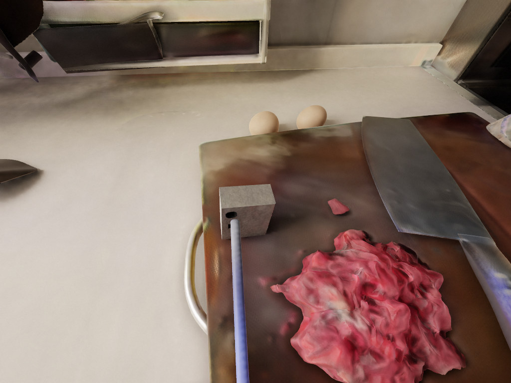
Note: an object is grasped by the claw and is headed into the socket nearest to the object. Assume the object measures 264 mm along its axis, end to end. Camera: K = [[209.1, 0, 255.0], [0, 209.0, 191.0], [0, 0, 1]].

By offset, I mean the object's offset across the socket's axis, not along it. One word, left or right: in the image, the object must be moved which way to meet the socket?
left

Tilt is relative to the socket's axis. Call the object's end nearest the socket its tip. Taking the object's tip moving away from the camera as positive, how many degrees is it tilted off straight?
-7°

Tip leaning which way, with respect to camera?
Toward the camera.

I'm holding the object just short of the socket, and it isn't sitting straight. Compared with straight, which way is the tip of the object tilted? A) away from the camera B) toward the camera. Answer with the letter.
B

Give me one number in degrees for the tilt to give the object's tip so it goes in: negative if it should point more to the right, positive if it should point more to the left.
+5°

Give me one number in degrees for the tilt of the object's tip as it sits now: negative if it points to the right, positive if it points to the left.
-5°

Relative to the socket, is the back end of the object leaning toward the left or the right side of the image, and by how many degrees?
Toward the left side, 5 degrees
